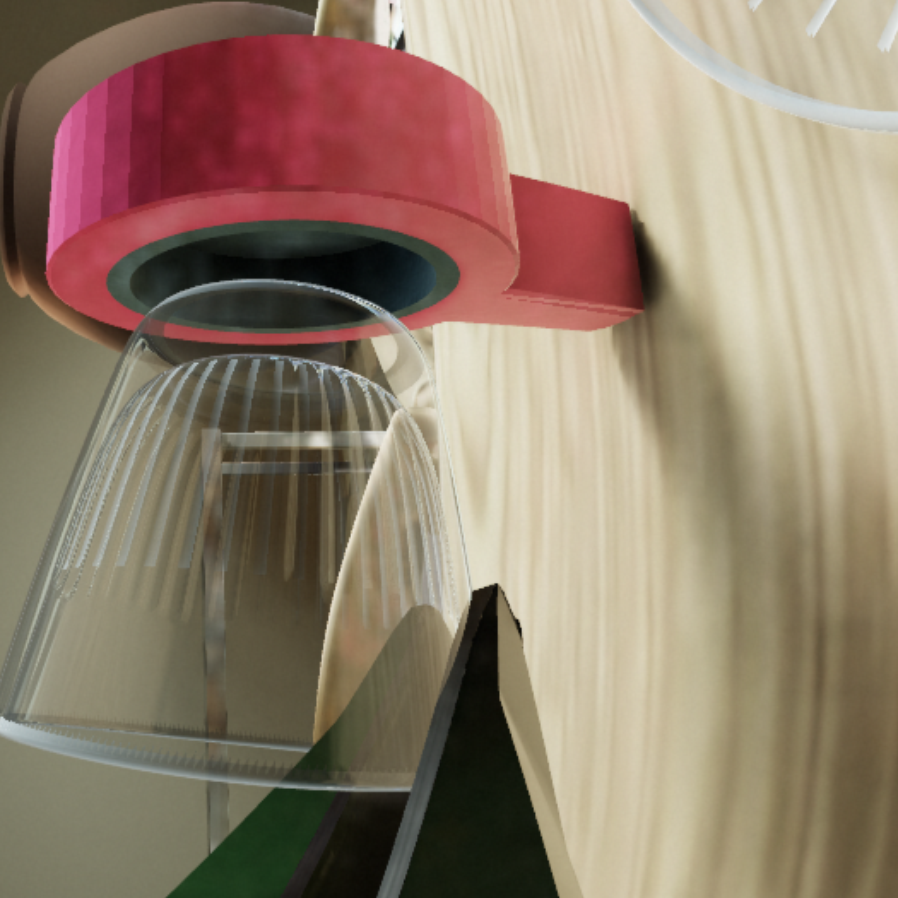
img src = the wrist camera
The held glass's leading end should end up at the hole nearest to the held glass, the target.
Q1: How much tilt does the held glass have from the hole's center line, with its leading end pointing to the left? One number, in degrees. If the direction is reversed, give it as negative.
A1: -6

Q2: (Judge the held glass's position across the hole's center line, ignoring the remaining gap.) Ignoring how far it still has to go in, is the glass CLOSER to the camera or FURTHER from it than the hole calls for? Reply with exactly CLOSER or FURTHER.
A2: CLOSER

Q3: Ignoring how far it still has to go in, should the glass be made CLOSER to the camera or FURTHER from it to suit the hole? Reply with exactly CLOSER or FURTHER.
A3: FURTHER

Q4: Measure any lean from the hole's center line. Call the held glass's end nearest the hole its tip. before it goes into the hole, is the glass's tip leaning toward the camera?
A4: no

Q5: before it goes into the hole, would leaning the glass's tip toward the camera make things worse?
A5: no
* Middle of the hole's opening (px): (283, 288)
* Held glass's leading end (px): (280, 346)
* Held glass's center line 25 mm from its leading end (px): (268, 468)
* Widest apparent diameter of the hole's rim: 306 px
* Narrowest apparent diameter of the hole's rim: 98 px
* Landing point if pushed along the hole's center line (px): (278, 267)
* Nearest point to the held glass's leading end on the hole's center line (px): (285, 361)
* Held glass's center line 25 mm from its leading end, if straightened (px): (282, 473)
